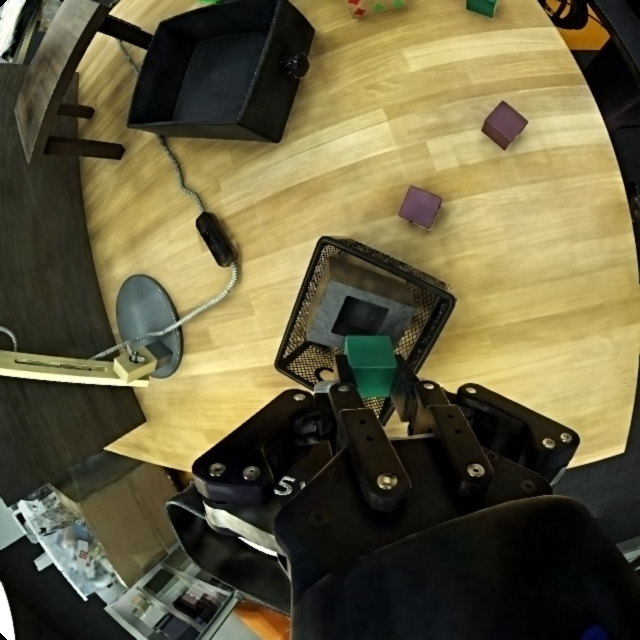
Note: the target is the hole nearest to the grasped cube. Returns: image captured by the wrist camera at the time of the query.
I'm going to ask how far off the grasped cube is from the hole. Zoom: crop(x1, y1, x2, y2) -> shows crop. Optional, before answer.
crop(310, 270, 440, 400)
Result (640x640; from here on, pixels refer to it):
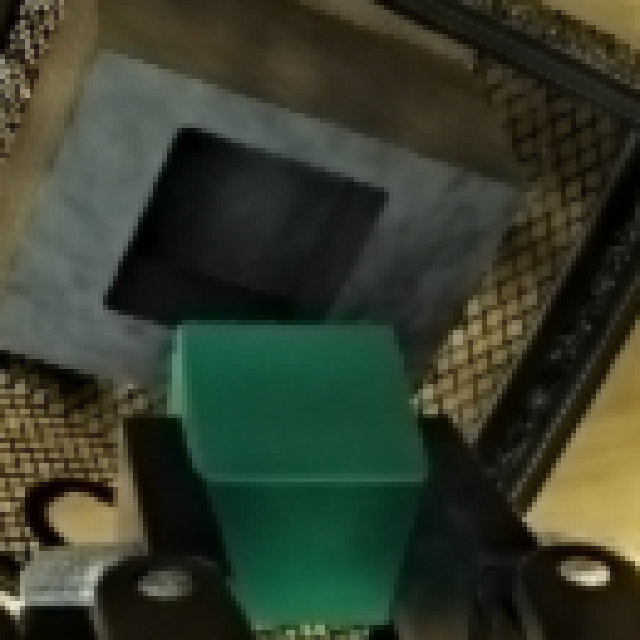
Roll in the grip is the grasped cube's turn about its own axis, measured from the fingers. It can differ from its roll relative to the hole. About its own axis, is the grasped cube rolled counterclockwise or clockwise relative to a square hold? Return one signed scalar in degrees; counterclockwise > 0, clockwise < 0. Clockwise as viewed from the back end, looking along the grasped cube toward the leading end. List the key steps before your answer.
Across its leading end, its midline runs from [167, 398] to [375, 399]
Square in the fingers, that would run from [167, 398] to [375, 399]
So it's rolled about 0°
=> 0
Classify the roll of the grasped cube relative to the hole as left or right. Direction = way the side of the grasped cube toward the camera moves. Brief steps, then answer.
Across its leading end, its midline runs from [167, 398] to [375, 399]
Matched to the hole, that would run from [175, 375] to [365, 421]
So it's rolled about 17° left
=> left
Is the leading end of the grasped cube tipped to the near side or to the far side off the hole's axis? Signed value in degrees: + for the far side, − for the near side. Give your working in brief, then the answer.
If it were straight, the grasped cube would be seen about 39° from end-on
It's seen about 44° from end-on
Its back end leans 44 - 39 = 5° to the far side, so its leading end points to the near side
=> -5
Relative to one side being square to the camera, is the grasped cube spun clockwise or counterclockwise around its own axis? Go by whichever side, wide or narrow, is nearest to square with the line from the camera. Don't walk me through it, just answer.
clockwise
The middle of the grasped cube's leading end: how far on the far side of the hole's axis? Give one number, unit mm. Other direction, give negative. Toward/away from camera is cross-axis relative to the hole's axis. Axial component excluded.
+14.5
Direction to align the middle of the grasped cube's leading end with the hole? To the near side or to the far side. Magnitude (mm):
14.5 mm to the near side
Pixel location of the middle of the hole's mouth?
[244, 251]
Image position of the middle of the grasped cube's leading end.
[272, 399]
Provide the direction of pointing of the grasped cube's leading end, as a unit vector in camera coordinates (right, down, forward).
[-0.01, -0.61, 0.79]
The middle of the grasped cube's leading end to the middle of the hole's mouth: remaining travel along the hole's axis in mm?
11.0 mm
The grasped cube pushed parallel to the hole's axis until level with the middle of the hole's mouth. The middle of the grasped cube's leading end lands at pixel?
[263, 345]
